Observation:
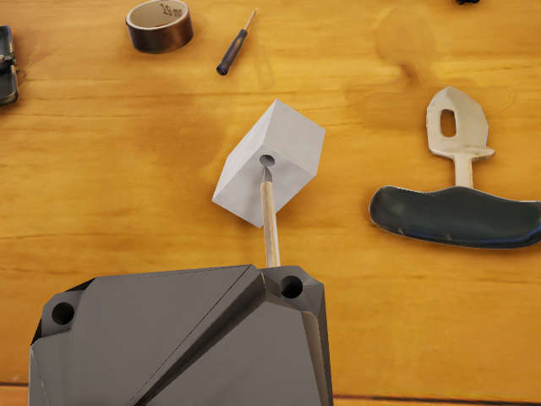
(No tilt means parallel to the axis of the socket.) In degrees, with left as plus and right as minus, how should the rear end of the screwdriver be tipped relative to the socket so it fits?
+16.4°
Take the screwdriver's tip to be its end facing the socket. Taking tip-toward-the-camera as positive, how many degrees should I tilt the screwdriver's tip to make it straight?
-4.3 degrees
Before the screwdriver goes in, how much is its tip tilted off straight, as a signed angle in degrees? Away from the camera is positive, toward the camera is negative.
-4.3°
